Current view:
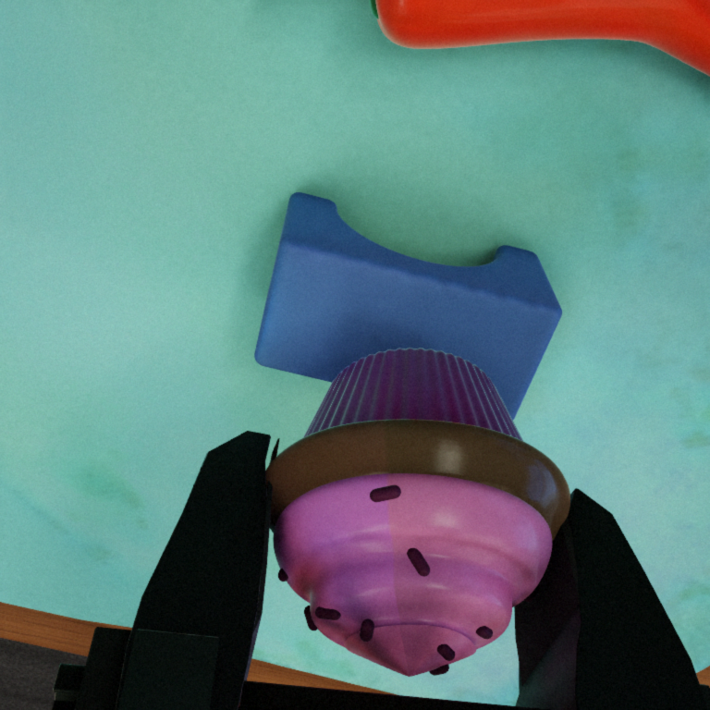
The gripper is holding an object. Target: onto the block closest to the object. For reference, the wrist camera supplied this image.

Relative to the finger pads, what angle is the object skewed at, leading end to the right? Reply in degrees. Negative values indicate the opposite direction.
0
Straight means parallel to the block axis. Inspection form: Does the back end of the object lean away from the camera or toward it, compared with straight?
The back end leans 20° away from the camera.
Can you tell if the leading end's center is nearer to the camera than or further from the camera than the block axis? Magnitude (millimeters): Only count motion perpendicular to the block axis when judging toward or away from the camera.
0 mm
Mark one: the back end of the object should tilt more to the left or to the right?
right
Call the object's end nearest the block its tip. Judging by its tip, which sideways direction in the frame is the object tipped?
Right
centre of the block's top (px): [406, 341]
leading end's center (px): [412, 394]
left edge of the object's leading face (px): [329, 395]
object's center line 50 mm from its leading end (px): [410, 672]
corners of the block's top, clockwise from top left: [285, 243], [565, 312], [512, 428], [256, 369]
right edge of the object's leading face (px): [496, 393]
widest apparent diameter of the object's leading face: 168 px
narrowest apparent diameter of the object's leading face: 96 px
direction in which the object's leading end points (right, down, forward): [0.05, -0.79, 0.61]
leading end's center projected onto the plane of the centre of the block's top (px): [408, 342]
